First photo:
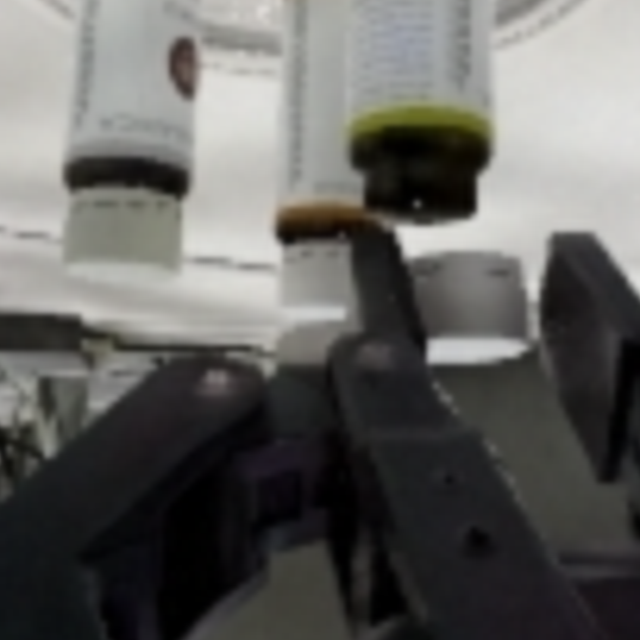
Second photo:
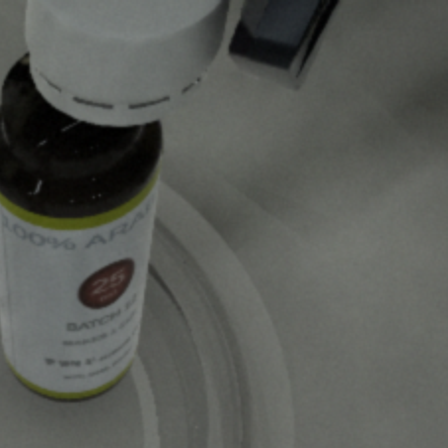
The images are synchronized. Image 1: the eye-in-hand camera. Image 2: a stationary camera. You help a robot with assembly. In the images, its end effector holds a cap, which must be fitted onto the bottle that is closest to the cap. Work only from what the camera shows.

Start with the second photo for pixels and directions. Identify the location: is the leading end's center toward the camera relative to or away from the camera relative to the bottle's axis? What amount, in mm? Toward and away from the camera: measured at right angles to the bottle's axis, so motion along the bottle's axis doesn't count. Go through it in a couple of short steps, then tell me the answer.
The second photo: leading end at (117, 60), bottle at (72, 91)
The first photo: leading end at (457, 268), bottle at (419, 211)
Let g be the gap along the axis, d the offset away from the second photo's camera, and s the offset to the right in the second photo
s ≈ 5.3 mm
In the second photo it looks 3.2 mm out along the axis: 0.66 g + 0.75 d - 0.02 s = 3.2
In the first photo it looks 9.1 mm out along the axis: 0.97 g - 0.24 d - 0.08 s = 9.1
Solving: g = 9.0 mm, d = -3.5 mm
Answer: toward, 3.5 mm
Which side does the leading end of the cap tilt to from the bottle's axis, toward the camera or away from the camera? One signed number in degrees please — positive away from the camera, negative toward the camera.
-2
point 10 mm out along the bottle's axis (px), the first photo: (419, 272)
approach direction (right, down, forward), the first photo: [0.04, -0.97, 0.25]
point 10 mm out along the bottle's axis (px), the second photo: (73, 33)
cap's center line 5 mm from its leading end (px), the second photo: (122, 28)
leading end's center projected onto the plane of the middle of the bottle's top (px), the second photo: (114, 111)
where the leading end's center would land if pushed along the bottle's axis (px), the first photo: (456, 214)
